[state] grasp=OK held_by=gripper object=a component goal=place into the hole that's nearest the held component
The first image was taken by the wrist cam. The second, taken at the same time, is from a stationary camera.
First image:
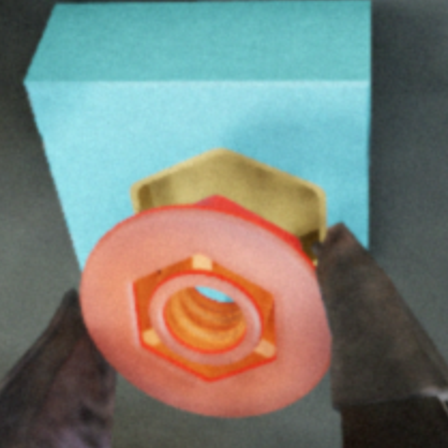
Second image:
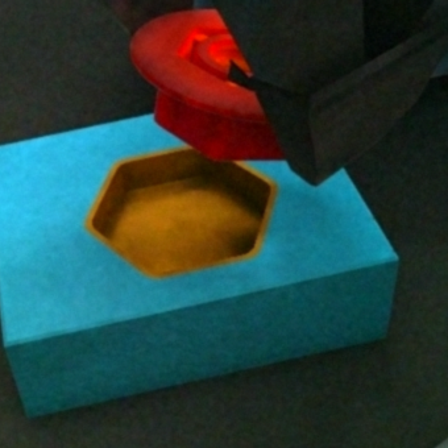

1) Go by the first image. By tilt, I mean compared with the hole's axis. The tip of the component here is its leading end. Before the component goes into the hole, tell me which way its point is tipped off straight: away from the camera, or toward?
Away

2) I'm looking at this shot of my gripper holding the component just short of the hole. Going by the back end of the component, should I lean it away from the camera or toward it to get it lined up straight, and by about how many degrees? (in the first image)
Away from the camera, 13°

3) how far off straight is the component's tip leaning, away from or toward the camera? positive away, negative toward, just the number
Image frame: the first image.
+13°

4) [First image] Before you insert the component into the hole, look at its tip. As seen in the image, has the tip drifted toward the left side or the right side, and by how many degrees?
The right side, 7 degrees

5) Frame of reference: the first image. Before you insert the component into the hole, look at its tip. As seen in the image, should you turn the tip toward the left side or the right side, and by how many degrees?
The left side, 7 degrees

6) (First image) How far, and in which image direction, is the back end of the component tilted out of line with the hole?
7° to the left

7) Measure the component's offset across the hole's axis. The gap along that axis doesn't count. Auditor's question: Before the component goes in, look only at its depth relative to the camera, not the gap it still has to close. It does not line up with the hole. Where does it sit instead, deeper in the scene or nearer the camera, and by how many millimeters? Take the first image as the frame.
Nearer the camera, 9 mm

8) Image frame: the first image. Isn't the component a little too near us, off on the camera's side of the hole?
Yes

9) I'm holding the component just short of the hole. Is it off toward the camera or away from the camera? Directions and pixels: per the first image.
It's off toward the camera.
